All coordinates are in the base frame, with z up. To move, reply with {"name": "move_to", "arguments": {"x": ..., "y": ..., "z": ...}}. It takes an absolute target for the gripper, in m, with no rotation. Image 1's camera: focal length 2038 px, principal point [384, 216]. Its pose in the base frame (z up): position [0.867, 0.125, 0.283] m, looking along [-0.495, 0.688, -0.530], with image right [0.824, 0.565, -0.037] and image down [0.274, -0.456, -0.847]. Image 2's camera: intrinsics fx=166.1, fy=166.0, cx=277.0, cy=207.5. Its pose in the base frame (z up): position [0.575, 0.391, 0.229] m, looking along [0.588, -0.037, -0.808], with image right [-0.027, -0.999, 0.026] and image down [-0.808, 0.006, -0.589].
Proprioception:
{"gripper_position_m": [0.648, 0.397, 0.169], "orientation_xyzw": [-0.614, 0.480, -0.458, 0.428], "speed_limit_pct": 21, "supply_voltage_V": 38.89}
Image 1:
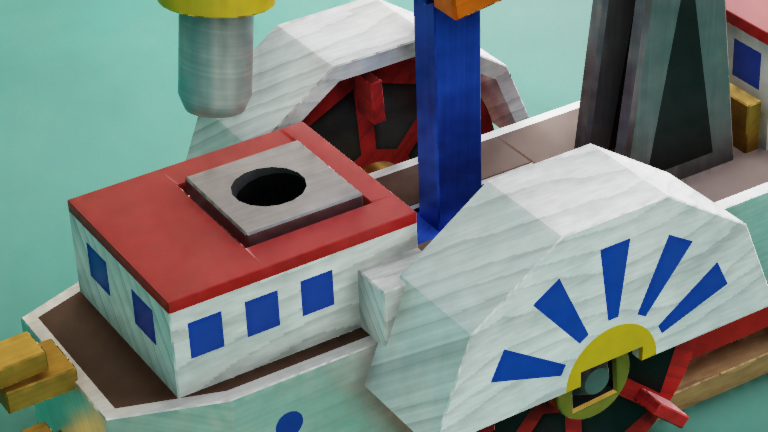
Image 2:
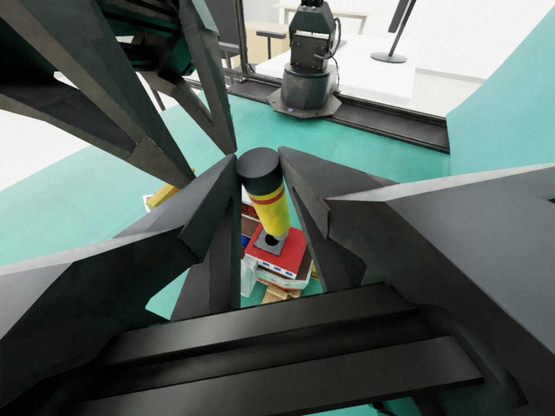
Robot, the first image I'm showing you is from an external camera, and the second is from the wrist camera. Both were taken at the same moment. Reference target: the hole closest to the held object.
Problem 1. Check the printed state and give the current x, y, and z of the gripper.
[0.648, 0.397, 0.169]
